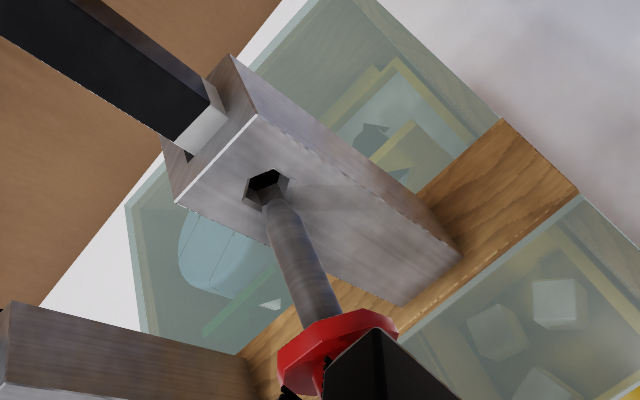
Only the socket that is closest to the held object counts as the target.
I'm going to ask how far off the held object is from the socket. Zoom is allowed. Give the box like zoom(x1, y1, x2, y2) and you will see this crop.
zoom(170, 120, 430, 380)
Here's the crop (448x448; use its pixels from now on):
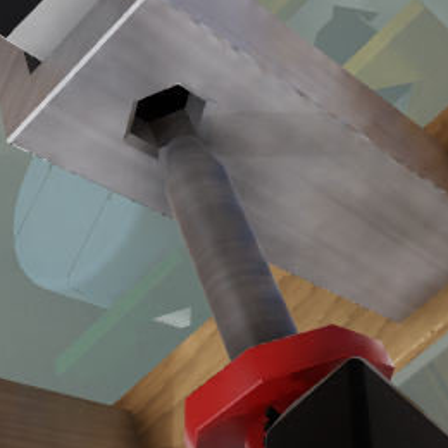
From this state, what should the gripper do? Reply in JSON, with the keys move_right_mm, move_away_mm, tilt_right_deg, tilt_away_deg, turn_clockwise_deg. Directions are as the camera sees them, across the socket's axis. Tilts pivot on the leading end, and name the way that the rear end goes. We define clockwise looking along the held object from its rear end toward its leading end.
{"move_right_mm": -0.1, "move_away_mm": -1.6, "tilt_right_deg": 1, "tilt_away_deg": -5, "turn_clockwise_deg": 0}
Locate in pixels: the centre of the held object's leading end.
(181, 145)
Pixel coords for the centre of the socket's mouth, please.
(170, 121)
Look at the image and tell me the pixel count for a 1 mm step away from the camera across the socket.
7.5
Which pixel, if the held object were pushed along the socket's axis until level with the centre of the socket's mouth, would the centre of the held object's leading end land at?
(175, 132)
